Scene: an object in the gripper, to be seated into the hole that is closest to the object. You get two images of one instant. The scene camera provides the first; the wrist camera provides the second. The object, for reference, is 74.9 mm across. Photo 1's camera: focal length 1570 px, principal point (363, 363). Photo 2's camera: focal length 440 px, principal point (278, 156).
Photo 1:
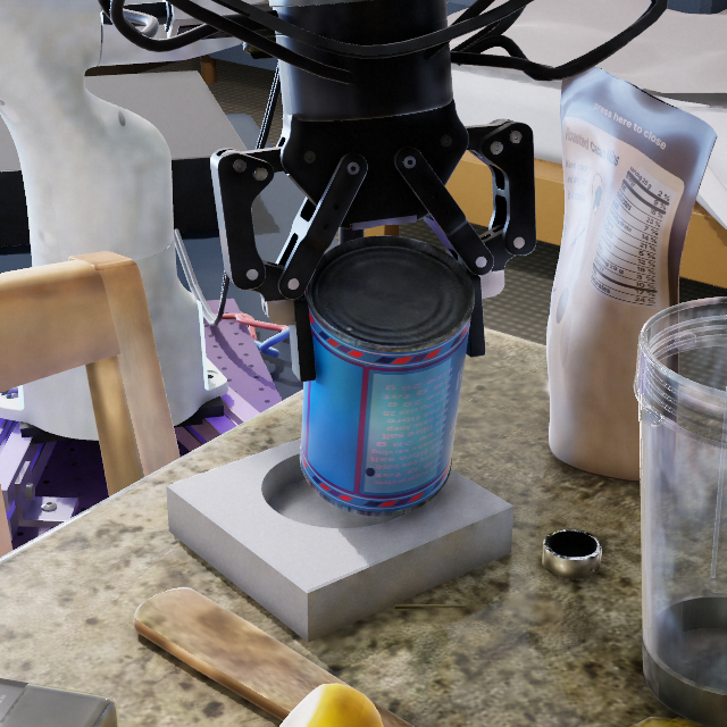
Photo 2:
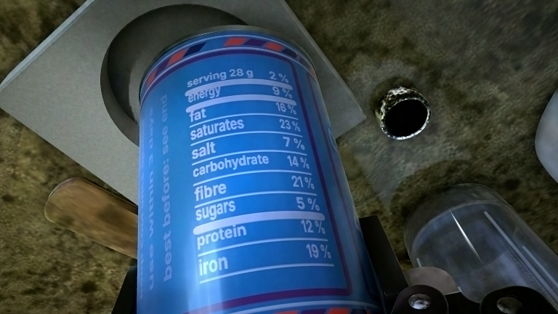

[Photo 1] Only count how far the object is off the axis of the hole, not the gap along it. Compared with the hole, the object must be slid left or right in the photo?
Left
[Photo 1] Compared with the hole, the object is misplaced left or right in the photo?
Right
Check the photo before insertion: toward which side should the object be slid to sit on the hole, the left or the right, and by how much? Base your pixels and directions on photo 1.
The left, 16.4 mm
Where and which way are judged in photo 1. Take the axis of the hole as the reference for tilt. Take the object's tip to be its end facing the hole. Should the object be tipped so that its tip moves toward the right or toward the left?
Its tip should move toward the right.
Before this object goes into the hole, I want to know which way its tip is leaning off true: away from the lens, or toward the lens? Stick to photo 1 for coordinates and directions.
Away from the lens
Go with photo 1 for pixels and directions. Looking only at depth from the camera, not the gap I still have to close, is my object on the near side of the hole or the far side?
It's on the far side.
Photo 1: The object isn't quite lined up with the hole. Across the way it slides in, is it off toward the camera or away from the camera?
away
